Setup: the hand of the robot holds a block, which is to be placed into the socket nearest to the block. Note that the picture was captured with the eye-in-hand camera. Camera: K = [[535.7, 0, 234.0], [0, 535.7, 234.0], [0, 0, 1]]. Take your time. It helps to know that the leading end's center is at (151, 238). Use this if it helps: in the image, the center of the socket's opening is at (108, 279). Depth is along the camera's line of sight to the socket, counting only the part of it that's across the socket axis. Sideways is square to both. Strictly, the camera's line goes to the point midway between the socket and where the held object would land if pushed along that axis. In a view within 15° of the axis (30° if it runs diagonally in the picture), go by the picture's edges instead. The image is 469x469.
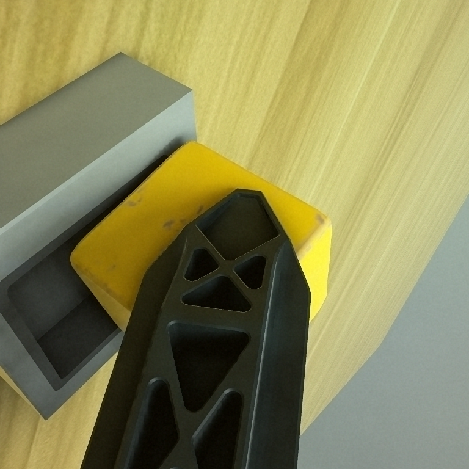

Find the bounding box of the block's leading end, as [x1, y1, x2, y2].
[60, 133, 214, 328]

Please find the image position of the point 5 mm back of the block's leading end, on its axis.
(165, 248)

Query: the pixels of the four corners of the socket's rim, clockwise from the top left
(3, 290), (160, 166), (177, 271), (61, 380)

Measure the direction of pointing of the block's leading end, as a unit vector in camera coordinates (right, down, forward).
[-0.76, -0.50, 0.41]

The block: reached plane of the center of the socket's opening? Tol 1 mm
No

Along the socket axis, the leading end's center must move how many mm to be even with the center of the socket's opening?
3.4 mm

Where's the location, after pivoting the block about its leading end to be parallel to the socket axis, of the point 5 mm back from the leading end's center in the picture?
(165, 248)

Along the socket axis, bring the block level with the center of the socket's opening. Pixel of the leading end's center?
(141, 231)

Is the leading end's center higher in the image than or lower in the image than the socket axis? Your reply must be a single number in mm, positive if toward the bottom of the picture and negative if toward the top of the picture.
-14.5

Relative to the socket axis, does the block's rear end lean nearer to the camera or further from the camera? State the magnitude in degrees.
Nearer, 1°

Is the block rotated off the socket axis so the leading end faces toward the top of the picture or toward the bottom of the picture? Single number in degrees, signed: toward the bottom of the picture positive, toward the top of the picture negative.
-1

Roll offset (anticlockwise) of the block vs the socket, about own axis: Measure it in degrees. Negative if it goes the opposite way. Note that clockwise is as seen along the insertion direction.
9

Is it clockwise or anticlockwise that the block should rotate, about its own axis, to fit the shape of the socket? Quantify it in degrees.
Clockwise, 9°
